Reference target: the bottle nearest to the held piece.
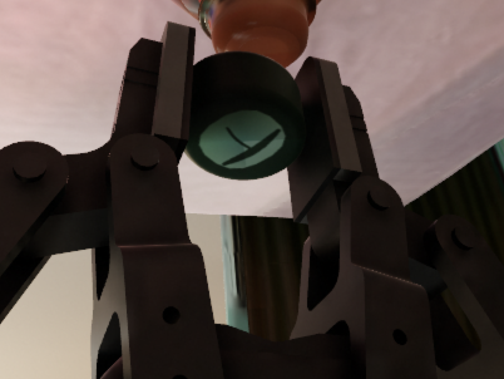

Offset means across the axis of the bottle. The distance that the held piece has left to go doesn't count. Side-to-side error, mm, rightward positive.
-7.3 mm
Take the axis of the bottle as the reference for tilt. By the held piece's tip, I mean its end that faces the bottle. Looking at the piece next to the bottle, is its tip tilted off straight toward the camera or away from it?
Its tip is tilted off away from the camera.
